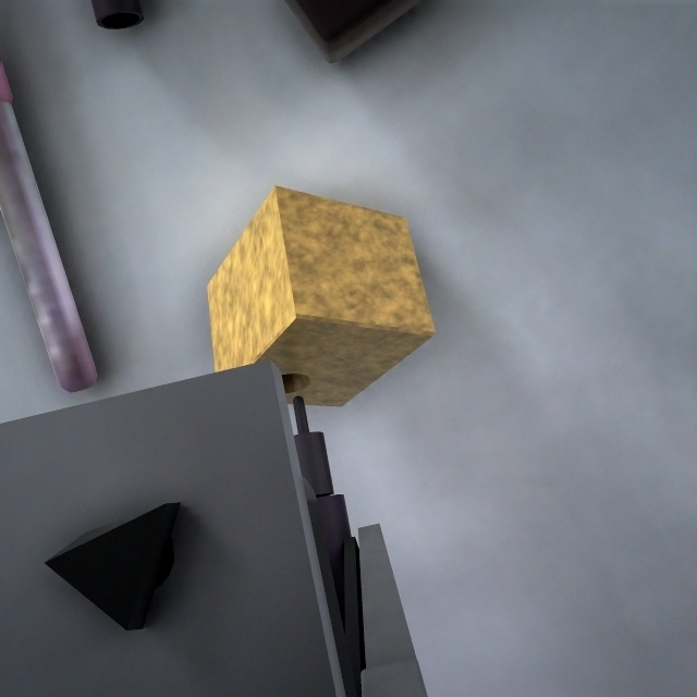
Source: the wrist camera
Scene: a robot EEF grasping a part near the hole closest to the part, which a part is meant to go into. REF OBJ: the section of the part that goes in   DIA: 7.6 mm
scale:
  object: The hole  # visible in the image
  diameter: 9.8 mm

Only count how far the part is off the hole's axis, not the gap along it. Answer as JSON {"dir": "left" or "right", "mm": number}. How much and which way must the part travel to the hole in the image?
{"dir": "left", "mm": 1.8}
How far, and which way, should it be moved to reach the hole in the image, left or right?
1.8 mm left
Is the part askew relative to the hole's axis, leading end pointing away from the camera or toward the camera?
Toward
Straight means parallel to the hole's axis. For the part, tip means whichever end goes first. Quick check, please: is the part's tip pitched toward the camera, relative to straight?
Yes
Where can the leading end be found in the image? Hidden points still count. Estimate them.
(297, 396)
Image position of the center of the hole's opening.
(286, 384)
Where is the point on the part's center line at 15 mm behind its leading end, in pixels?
(310, 470)
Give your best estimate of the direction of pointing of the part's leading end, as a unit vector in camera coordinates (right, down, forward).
[-0.19, -0.94, 0.28]
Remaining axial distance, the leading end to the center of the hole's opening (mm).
2.9 mm
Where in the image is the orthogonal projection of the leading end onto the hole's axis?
(288, 397)
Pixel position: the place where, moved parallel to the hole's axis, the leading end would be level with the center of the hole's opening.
(295, 382)
